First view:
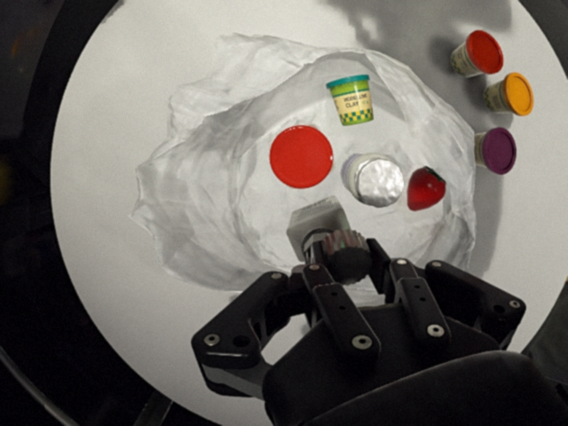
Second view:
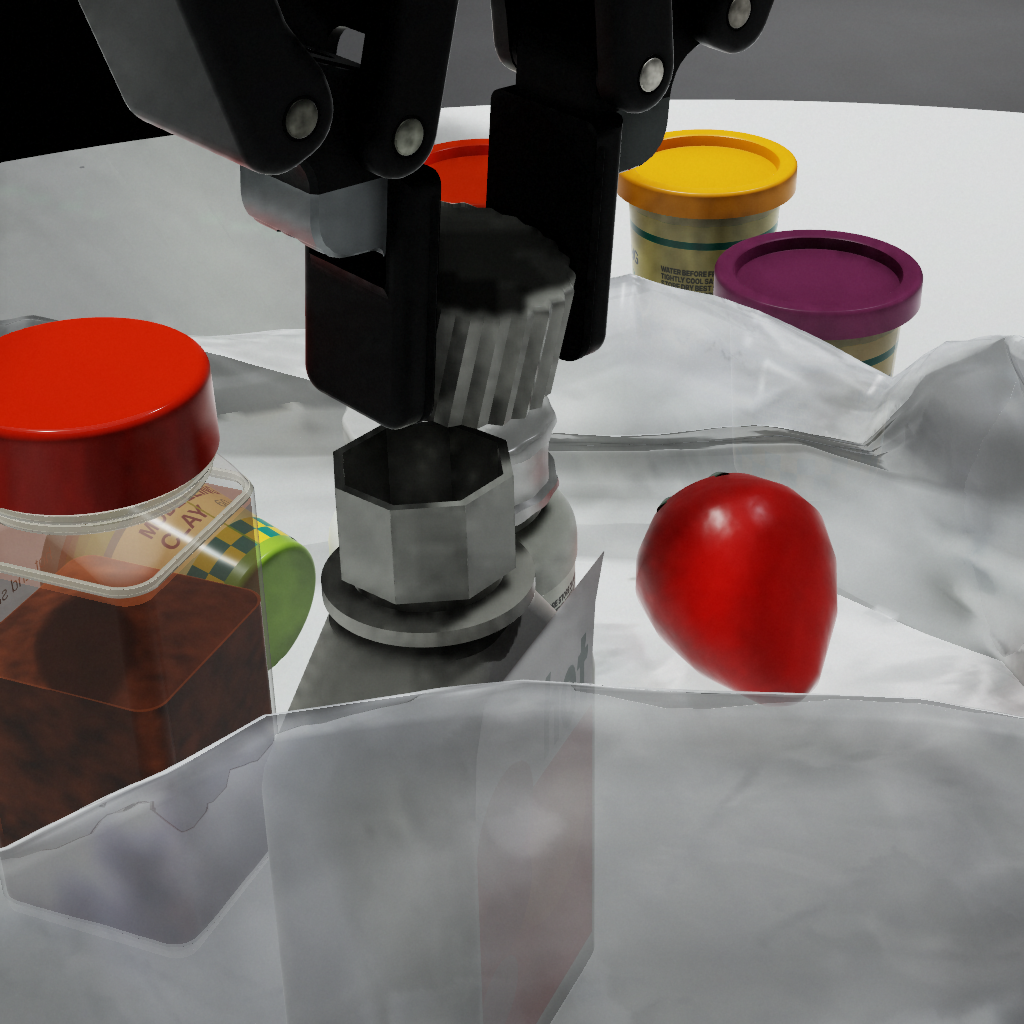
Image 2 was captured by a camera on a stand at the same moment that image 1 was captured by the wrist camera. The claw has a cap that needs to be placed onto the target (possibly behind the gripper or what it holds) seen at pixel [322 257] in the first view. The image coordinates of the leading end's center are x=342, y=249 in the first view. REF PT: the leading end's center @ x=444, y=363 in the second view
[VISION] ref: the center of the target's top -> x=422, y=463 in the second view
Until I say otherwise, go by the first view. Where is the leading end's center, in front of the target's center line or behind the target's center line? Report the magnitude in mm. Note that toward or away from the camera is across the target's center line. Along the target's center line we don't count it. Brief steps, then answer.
The first view: leading end at x=342, y=249, target at x=322, y=257
The second view: leading end at x=444, y=363, target at x=422, y=463
Let g be the gap along the axis, d the offset away from the first view's camera, and s the offset to the right in the first view
s ≈ 14.7 mm
In the first view it looks -3.7 mm out along the axis: 0.41 g + 0.91 d - 0.09 s = -3.7
In the second view it looks 14.9 mm out along the axis: 0.87 g - 0.3 d + 0.39 s = 14.9
Solving: g = 8.3 mm, d = -6.4 mm
Answer: 6.4 mm in front
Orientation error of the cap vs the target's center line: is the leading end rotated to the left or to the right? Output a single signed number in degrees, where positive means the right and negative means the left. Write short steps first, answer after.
Leading end at x=342, y=249
10 mm back along its center line: x=345, y=258
If it were straight, that would be at x=344, y=255
The difference has a component of 0.4 px to the right
At about 1.57 px/mm, that's 0.4 / 1.57 = 0.3 mm
Its back end leans asin(0.3 / 10) = 2° that way, so its leading end points to the left
Answer: -2
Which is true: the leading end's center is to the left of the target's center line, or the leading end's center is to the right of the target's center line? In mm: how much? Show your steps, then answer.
Leading end at x=342, y=249, target at x=322, y=257
Gap along the axis ≈ 8.4 mm
Pushed straight on, it lands at x=341, y=245
Its miss has a component of 20.8 px to the right
Scale that way ≈ 1.42 px/mm
Offset = 20.8 / 1.42 = 14.6 mm
Answer: 14.6 mm right
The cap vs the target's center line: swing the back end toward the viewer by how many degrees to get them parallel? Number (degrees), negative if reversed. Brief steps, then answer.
If it were straight, the cap would be seen about 24° from end-on
It's seen about 38° from end-on
Its back end leans 38 - 24 = 14° away from the viewer, so its leading end points toward the viewer
Answer: 14
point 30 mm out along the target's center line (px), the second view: x=413, y=273
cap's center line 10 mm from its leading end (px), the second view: x=456, y=307
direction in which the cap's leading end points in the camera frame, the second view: [-0.19, 0.78, 0.60]
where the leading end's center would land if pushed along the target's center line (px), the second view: x=446, y=412
